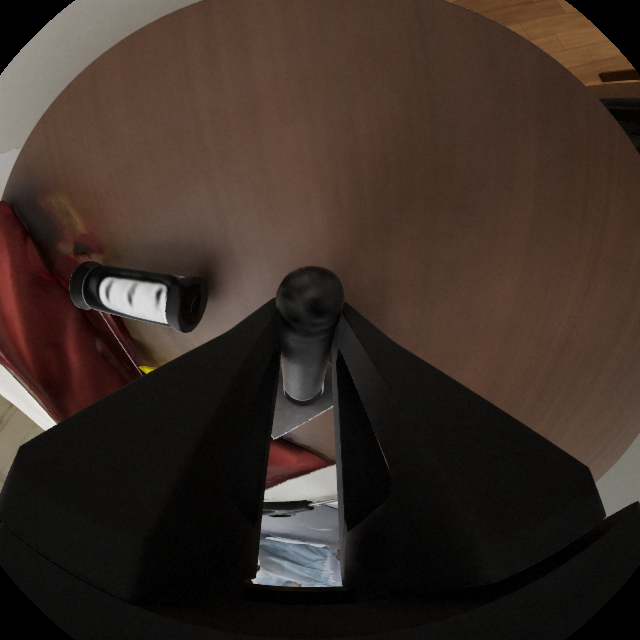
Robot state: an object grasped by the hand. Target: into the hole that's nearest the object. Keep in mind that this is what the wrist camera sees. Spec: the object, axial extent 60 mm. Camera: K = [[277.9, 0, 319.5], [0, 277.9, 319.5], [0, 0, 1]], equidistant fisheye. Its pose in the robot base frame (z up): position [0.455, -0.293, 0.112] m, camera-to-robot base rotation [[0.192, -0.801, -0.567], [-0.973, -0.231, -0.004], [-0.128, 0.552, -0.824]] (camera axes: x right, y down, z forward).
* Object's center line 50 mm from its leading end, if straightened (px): (302, 354)
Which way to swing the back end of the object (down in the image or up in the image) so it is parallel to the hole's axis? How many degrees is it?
Down, 15°
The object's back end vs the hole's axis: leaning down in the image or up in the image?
Up
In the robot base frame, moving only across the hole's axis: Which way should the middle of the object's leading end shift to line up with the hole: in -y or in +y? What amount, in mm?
-y, 0.5 mm
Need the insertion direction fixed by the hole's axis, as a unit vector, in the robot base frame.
[-0.84, -0.03, -0.54]
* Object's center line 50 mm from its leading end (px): (307, 310)
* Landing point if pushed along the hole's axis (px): (302, 386)
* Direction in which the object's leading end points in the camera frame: [-0.08, 0.61, 0.79]
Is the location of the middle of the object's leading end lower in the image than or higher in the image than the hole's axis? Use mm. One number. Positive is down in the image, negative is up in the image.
+0.1
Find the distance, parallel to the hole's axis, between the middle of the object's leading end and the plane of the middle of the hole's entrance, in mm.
Can't tell exactly when looking along the axis: probably 0 to 4 mm. A side view would settle it.
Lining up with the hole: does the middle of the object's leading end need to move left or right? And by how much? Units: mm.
Right, 0.5 mm
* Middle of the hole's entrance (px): (303, 386)
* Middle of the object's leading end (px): (302, 386)
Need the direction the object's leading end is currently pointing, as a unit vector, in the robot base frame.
[-0.95, -0.07, -0.30]
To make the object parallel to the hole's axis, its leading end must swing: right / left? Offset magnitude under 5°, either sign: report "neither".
neither
